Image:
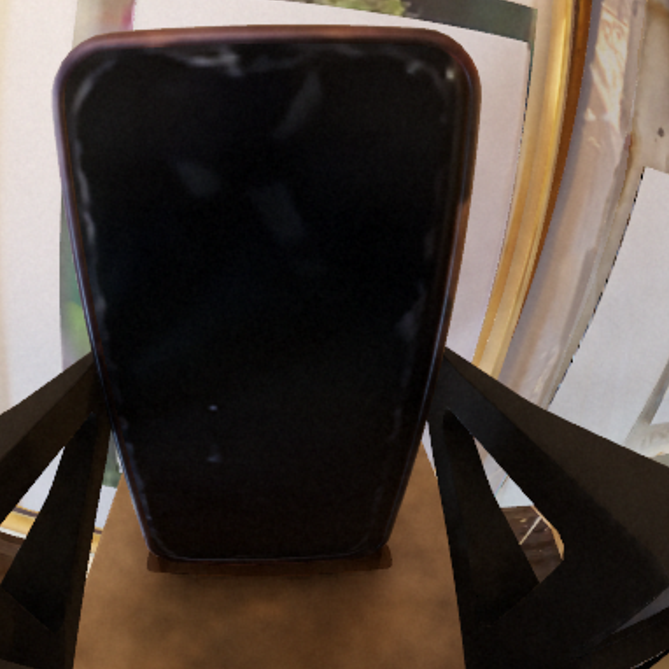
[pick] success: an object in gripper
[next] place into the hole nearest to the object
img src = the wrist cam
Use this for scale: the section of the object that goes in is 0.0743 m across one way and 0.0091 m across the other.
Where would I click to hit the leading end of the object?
(268, 556)

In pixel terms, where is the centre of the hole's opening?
(269, 561)

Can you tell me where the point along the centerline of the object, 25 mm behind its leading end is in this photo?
(268, 516)

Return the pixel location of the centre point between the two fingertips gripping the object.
(270, 374)

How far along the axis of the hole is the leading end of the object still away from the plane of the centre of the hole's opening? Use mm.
0.7 mm

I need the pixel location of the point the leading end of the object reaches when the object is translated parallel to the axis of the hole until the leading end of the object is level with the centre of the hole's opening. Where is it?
(268, 557)

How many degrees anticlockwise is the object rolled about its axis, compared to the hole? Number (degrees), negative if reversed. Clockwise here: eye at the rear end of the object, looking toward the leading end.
1

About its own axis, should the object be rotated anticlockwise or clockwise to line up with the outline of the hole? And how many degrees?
1 deg clockwise

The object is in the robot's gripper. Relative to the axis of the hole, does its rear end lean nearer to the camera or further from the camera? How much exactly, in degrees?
7 deg nearer

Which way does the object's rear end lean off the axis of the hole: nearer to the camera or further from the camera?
nearer

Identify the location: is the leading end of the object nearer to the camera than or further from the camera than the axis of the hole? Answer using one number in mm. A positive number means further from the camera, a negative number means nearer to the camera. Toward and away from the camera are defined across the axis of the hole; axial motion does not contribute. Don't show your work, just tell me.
1.8

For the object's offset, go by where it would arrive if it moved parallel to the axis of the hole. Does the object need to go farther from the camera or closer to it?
Closer to the camera, by 1.8 mm.

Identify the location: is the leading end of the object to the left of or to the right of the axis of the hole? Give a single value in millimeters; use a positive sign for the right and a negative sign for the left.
-0.2

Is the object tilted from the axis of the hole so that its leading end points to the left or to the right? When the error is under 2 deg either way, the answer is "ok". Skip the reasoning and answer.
ok
